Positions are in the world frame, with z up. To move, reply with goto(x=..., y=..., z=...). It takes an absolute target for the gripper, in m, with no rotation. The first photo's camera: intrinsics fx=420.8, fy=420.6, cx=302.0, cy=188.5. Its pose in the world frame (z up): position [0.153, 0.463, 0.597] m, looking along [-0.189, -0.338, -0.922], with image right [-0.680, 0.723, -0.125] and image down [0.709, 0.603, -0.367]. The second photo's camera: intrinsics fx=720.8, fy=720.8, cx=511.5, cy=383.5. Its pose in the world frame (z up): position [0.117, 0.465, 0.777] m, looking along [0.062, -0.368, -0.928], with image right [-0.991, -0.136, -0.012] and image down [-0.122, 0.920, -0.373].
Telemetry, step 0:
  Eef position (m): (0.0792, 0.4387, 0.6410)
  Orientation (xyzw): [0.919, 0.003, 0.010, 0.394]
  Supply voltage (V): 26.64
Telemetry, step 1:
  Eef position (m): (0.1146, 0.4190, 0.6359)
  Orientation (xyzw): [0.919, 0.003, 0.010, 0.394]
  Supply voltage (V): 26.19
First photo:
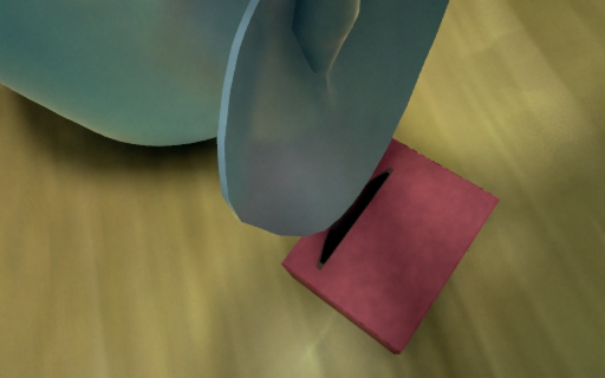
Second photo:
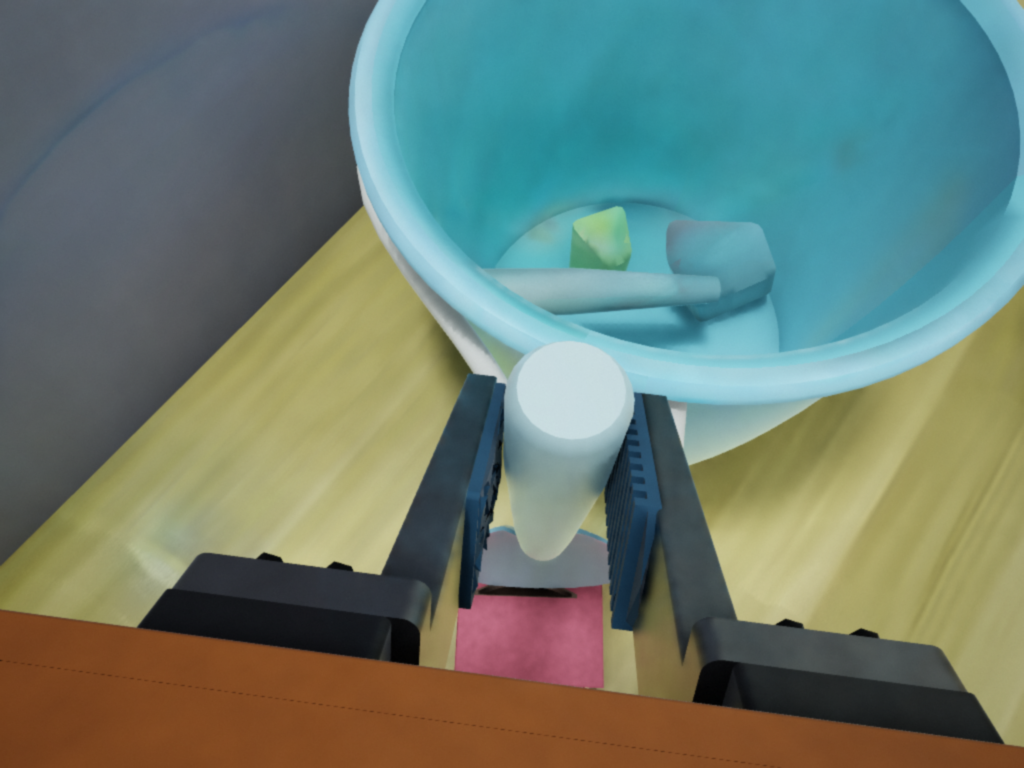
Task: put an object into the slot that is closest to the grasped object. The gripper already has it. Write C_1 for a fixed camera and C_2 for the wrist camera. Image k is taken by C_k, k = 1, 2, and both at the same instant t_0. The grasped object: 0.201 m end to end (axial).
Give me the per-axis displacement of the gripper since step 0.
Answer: (0.0354, -0.0197, -0.0051)
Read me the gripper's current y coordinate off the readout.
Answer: 0.4190 m
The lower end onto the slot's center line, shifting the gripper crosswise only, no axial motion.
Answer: goto(x=0.1168, y=0.4190, z=0.6359)
